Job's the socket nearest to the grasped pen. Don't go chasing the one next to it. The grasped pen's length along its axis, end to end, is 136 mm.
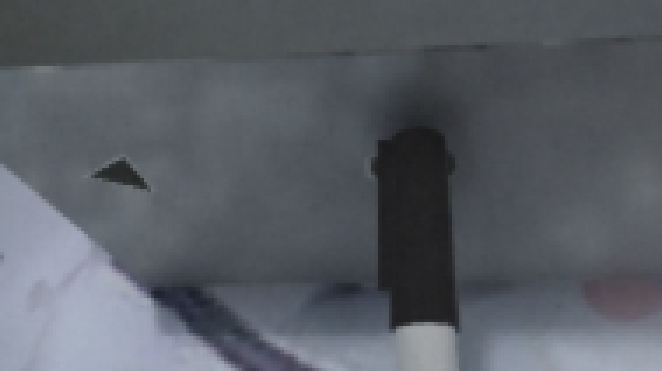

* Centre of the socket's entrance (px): (413,166)
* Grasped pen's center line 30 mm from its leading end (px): (417,304)
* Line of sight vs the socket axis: 55°
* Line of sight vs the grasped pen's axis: 58°
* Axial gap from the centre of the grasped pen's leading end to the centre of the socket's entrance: 1.9 mm
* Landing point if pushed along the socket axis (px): (412,131)
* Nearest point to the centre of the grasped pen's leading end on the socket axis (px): (413,174)
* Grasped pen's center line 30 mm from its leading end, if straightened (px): (413,298)

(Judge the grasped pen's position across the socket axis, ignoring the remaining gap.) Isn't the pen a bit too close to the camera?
Yes

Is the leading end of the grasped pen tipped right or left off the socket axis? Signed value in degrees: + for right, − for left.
-1

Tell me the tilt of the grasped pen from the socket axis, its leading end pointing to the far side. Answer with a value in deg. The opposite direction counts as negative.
-6

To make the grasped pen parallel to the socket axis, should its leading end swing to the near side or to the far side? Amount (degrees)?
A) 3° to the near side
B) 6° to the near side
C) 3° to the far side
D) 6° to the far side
D
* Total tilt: 6°
